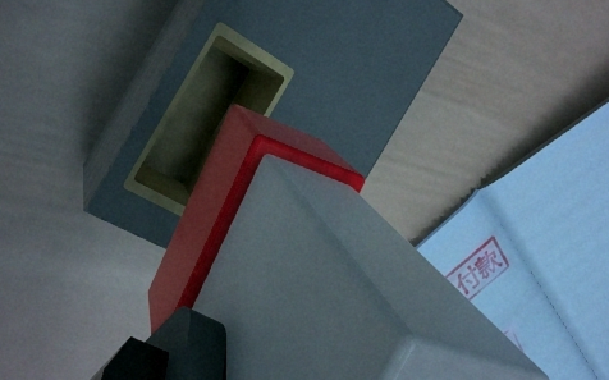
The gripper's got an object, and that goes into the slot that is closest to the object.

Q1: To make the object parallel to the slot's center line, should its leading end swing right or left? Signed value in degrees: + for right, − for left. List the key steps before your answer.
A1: Leading end at (234, 217)
30 mm back along its center line: (274, 303)
If it were straight, that would be at (288, 282)
The difference has a component of 14.0 px left
At about 7.22 px/mm, that's 14.0 / 7.22 = 1.9 mm
Its rear end leans asin(1.9 / 30) = 4° that way, so its leading end points right
Answer: -4

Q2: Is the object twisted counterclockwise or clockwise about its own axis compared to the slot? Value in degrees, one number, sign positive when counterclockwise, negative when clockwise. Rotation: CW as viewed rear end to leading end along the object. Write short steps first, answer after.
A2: Across its leading end, its midline runs from (193, 306) to (279, 121)
Matched to the slot, that would run from (180, 301) to (292, 128)
So it's rolled about 8° counterclockwise
Answer: 8

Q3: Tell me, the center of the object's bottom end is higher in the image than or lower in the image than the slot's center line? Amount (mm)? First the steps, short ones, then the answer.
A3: Leading end at (234, 217), slot at (210, 127)
Gap along the axis ≈ 38.4 mm
Pushed straight in, it lands at (196, 170)
Its miss has a component of 41.5 px toward the bottom of the picture
Scale that way ≈ 4.14 px/mm
Offset = 41.5 / 4.14 = 10.0 mm
Answer: 10.0 mm lower

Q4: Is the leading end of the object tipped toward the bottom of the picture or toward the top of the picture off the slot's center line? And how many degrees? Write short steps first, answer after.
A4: Leading end at (234, 217)
30 mm back along its center line: (274, 303)
If it were straight, that would be at (288, 282)
The difference has a component of 19.4 px toward the bottom of the picture
At about 6.93 px/mm, that's 19.4 / 6.93 = 2.8 mm
Its rear end leans asin(2.8 / 30) = 5° that way, so its leading end points toward the top of the picture
Answer: 5° up

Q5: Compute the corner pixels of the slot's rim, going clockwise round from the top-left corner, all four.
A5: (218, 33), (285, 77), (204, 215), (132, 179)

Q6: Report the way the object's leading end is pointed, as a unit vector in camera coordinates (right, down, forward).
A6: [-0.26, -0.32, 0.91]
